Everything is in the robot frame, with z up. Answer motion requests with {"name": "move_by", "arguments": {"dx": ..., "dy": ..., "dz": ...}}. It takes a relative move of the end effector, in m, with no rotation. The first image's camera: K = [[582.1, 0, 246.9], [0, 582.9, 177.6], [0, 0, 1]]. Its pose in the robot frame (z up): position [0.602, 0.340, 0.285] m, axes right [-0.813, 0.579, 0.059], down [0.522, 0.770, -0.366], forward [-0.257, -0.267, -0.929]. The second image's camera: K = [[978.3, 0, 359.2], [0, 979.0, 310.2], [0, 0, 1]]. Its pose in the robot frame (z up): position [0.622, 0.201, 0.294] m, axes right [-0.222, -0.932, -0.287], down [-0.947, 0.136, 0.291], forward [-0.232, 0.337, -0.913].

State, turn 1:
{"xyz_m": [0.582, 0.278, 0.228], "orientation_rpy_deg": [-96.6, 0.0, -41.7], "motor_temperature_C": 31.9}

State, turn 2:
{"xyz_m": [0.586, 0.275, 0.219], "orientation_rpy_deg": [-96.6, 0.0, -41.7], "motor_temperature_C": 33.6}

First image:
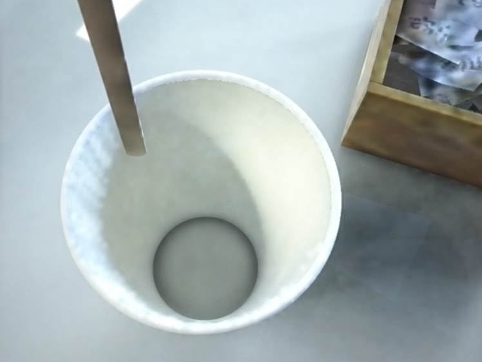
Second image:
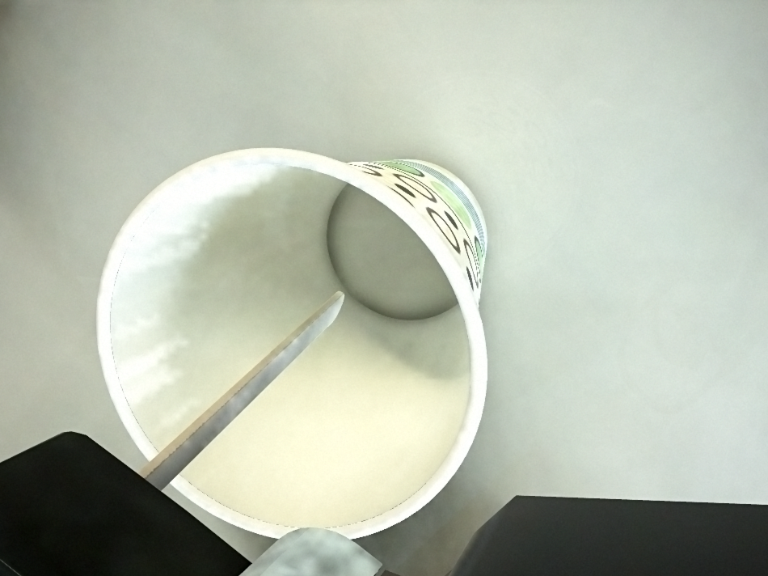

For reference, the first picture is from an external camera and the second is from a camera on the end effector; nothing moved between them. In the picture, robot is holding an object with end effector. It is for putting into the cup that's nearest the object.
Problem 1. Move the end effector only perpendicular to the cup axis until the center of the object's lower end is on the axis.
{"name": "move_by", "arguments": {"dx": -0.011, "dy": 0.019, "dz": 0.000}}
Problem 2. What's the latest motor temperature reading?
33.6 C
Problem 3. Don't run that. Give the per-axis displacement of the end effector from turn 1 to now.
[0.004, -0.003, -0.009]
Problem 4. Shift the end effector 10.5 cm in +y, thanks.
{"name": "move_by", "arguments": {"dx": 0.000, "dy": 0.105, "dz": 0.000}}
